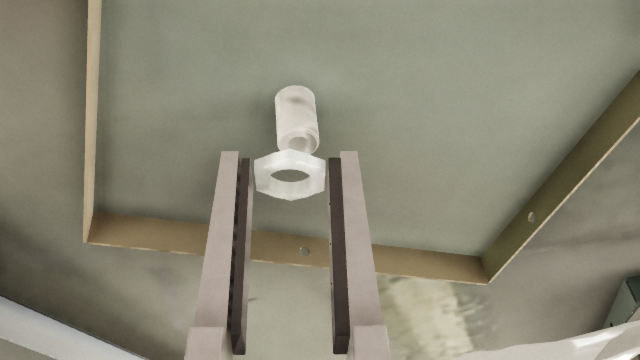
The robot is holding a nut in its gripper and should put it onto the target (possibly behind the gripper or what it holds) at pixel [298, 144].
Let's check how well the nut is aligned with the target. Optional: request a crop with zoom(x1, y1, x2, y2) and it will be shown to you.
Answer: zoom(230, 110, 350, 230)
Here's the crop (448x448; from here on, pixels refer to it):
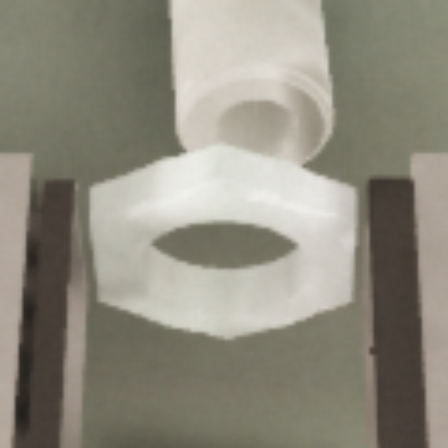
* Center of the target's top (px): [256, 129]
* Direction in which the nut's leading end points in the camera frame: [-0.01, -0.84, 0.54]
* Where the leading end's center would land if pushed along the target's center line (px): [218, 129]

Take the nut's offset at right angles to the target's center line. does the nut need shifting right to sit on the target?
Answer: yes

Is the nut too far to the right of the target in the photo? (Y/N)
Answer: N

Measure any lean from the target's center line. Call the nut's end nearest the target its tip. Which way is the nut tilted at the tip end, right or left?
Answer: Right

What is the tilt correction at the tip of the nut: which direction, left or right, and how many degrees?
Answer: Left, 4°

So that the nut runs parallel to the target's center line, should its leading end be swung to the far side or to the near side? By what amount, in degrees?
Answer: 9° to the far side

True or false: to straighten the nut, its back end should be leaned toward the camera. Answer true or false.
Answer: true
